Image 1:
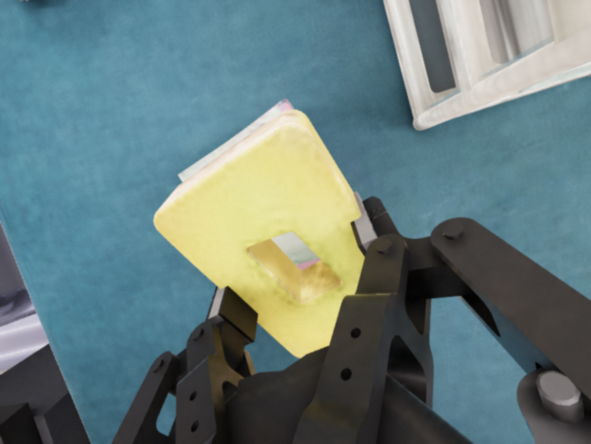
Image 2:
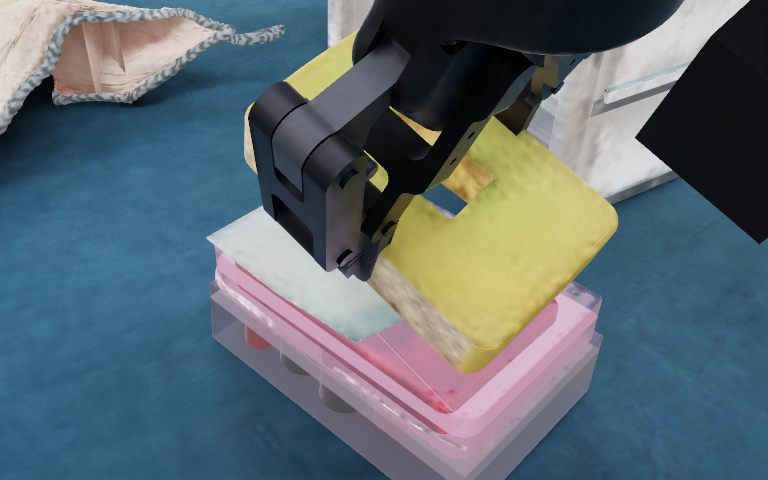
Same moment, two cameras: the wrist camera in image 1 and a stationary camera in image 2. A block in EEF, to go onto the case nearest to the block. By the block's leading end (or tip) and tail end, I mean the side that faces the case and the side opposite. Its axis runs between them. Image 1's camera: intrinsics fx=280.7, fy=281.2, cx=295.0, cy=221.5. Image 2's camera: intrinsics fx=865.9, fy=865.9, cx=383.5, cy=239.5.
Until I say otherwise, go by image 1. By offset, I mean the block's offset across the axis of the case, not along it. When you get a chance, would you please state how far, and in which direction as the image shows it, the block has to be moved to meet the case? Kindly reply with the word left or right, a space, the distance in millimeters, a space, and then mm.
left 5.9 mm
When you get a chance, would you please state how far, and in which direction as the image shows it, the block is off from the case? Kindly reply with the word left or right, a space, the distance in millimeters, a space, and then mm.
right 5.9 mm
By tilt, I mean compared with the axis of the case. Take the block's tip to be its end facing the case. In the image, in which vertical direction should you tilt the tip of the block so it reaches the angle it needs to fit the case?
Down
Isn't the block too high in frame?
No
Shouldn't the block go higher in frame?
Yes
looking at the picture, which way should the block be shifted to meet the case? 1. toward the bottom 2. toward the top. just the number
2
